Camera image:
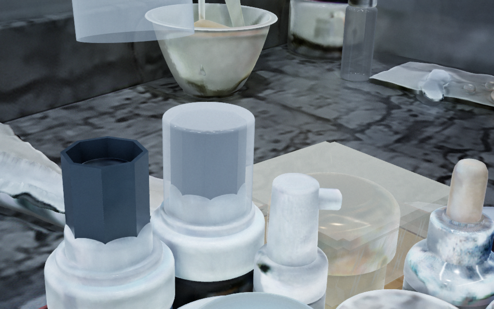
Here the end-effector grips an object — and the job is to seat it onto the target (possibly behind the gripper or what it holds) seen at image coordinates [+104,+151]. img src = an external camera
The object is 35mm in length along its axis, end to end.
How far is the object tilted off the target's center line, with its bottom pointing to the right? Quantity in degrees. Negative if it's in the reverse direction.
3

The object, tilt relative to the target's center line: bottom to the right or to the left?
right

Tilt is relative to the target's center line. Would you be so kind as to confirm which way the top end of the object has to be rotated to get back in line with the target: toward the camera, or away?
Toward

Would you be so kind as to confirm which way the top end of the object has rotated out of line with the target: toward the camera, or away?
Away

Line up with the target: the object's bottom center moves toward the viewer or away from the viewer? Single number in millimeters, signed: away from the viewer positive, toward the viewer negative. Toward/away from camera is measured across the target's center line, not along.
11

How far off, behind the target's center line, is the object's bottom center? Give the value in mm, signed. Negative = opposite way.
-11
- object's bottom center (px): x=136, y=36
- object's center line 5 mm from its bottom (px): x=134, y=17
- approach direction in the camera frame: [-0.03, 0.92, 0.38]
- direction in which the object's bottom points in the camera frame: [0.05, 0.96, 0.26]
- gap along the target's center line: 37 mm
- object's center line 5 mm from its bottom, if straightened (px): x=135, y=17
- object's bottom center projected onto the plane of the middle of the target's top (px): x=139, y=164
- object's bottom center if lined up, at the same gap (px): x=98, y=27
